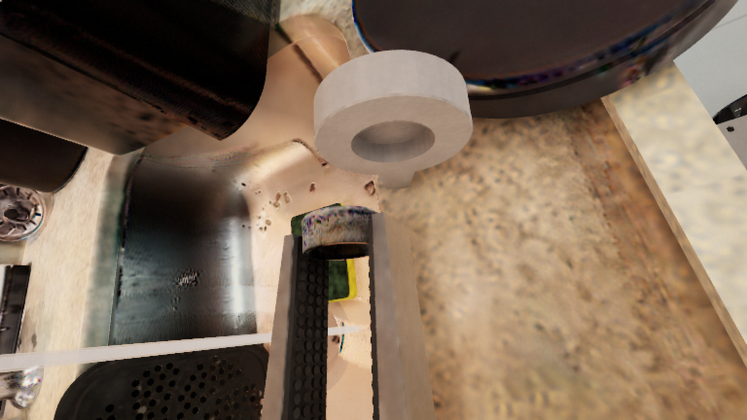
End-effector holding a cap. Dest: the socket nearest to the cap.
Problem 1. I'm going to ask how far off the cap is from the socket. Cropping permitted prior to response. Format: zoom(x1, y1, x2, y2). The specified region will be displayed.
zoom(200, 0, 540, 340)
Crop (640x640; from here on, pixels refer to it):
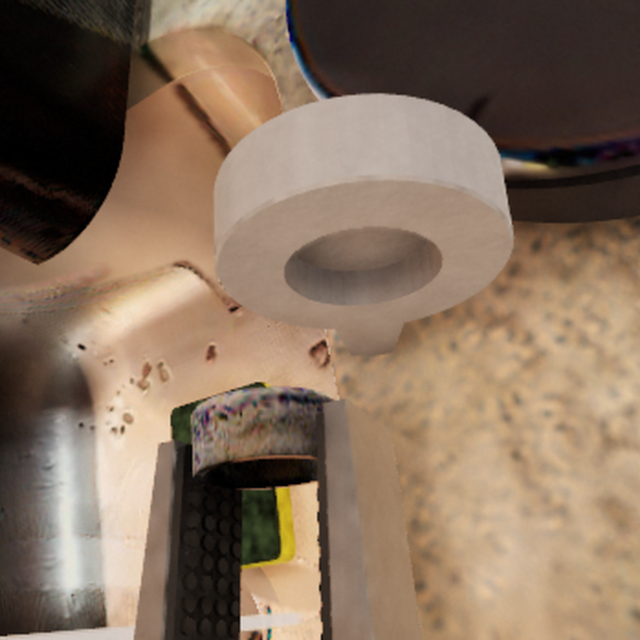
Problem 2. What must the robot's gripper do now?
Move the cap 20.8 mm right and 12.5 mm closer to the camera. Then push it straight in.
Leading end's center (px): (265, 407)
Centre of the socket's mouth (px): (362, 271)
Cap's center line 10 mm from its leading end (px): (268, 456)
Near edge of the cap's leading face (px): (257, 385)
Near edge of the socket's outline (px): (367, 226)
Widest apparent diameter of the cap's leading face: 146 px
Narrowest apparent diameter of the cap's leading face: 41 px
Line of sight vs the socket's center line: 61°
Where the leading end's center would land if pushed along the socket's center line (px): (262, 305)
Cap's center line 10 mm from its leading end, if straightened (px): (267, 456)
